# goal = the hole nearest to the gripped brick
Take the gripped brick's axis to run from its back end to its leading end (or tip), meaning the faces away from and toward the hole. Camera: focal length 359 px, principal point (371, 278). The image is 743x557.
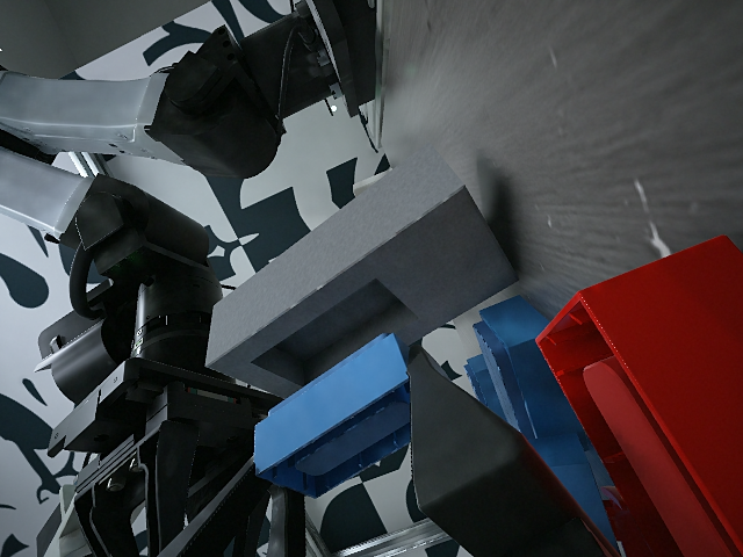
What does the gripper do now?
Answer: Tilt the gripped brick's back end 7° away from the camera, pivoting on its leading end. Shift the gripped brick 4 mm towards the camera. Then guide it straight in.

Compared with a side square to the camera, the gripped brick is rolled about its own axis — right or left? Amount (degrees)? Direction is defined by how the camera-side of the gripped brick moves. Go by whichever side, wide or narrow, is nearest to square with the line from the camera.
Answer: 31° left
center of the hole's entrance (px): (335, 340)
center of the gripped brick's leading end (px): (345, 387)
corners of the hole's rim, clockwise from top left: (249, 362), (375, 277), (419, 318), (304, 387)
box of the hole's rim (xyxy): [249, 277, 419, 387]
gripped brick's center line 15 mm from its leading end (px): (351, 420)
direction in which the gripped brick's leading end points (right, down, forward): [-0.22, -0.57, 0.79]
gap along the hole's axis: 20 mm
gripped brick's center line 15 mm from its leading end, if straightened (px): (351, 423)
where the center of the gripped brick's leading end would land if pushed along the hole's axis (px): (337, 345)
